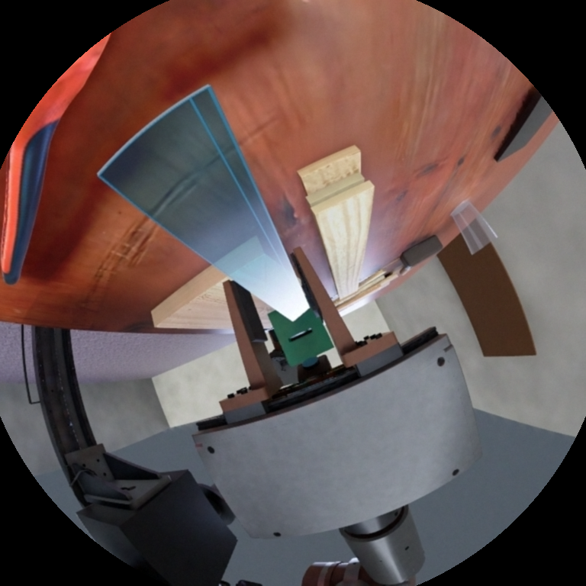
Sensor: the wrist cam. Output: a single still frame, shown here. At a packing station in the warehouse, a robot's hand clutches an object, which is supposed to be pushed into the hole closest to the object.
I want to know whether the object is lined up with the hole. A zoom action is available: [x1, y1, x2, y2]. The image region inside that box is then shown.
[240, 250, 340, 350]
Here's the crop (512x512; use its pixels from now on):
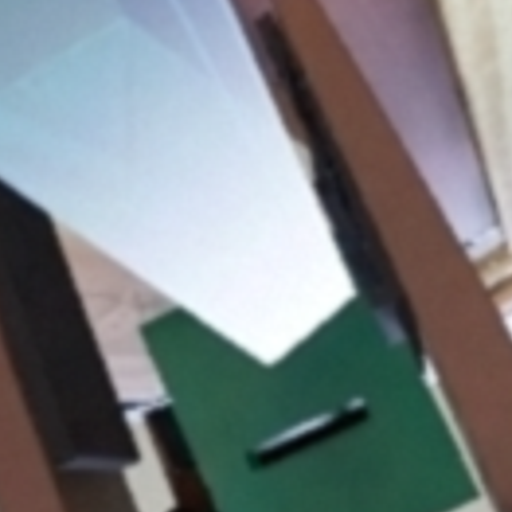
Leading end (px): (311, 327)
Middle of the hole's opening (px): (306, 435)
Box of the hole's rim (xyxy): [243, 397, 371, 472]
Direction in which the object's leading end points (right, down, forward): [0.14, 0.22, 0.96]
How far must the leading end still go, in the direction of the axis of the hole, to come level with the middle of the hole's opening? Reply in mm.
Unclear when looking along the axis: roughly 0 to 31 mm. A side view would help.
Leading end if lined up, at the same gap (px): (305, 435)
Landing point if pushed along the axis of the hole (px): (312, 328)
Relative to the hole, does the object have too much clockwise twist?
No.
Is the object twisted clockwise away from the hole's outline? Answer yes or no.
No
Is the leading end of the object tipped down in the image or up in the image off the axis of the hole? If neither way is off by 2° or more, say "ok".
ok
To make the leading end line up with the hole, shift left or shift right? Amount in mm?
Left, 1.7 mm
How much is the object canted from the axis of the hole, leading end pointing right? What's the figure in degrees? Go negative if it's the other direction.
-0.6
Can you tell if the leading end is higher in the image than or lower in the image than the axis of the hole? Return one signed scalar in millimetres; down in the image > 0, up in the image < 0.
-32.0
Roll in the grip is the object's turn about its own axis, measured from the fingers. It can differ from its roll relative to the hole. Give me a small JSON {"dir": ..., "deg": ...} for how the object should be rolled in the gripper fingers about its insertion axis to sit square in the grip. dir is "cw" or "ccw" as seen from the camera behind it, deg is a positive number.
{"dir": "cw", "deg": 16.6}
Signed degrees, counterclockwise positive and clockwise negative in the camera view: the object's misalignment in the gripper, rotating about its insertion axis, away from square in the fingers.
16.6°
